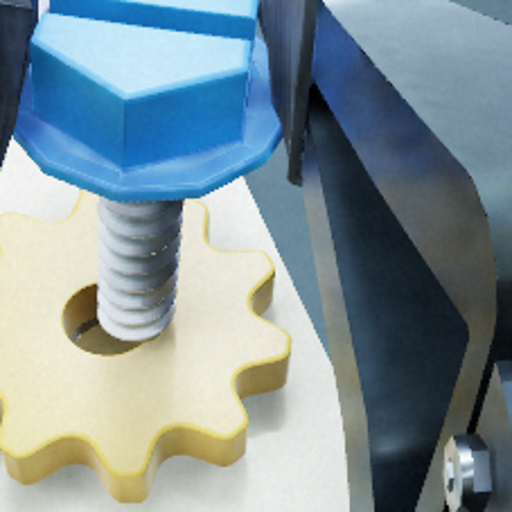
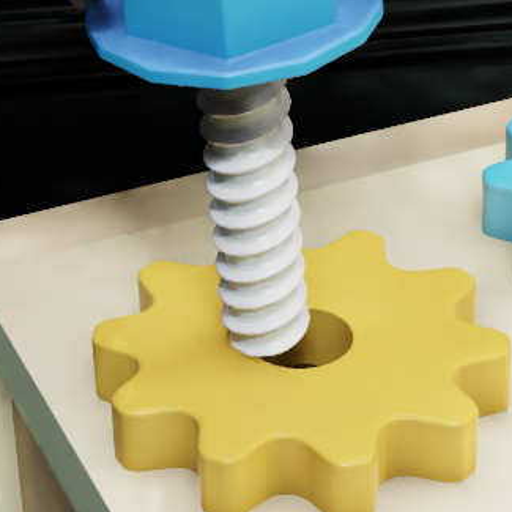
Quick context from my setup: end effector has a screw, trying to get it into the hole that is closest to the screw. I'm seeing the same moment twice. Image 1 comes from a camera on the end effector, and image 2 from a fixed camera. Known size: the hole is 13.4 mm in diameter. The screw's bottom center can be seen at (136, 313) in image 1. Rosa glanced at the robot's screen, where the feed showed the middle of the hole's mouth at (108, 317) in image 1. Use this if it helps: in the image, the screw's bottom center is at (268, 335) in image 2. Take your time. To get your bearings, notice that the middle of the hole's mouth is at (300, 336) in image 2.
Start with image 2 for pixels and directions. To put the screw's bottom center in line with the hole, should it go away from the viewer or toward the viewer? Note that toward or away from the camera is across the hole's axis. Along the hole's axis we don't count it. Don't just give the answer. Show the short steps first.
Image 2: bottom at (268, 335), hole at (300, 336)
Image 1: bottom at (136, 313), hole at (108, 317)
Let g be the gap along the axis, d the offset away from image 2's camera, and s the offset to the right in image 2
s ≈ -4.1 mm
In image 2 it looks 0.3 mm out along the axis: 0.82 g + 0.58 d = 0.3
In image 1 it looks 0.2 mm out along the axis: 0.56 g - 0.81 d + 0.19 s = 0.2
Solving: g = 0.8 mm, d = -0.6 mm
=> Away
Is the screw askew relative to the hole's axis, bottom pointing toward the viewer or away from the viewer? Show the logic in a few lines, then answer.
Bottom at (268, 335)
30 mm back along its center line: (248, 136)
If it were straight, that would be at (262, 131)
The difference has a component of 3.5 px toward the viewer
At about 4.17 px/mm, that's 3.5 / 4.17 = 0.8 mm
Its top leans asin(0.8 / 30) = 2° that way, so its bottom points away from the viewer
=> Away
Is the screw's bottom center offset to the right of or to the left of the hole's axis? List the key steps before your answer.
Bottom at (268, 335), hole at (300, 336)
Gap along the axis ≈ 0.9 mm
Pushed straight in, it lands at (268, 340)
Its miss has a component of 32.0 px to the left
Scale that way ≈ 7.81 px/mm
Offset = 32.0 / 7.81 = 4.1 mm
=> Left
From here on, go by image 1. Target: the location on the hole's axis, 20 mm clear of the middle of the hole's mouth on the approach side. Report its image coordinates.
(99, 237)
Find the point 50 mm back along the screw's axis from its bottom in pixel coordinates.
(145, 71)
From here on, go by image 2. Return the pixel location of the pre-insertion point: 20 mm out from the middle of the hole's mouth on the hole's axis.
(297, 204)
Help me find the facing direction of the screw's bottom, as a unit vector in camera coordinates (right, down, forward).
[0.09, 0.82, 0.57]
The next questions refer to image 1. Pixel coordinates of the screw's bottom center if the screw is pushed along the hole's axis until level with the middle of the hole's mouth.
(136, 316)
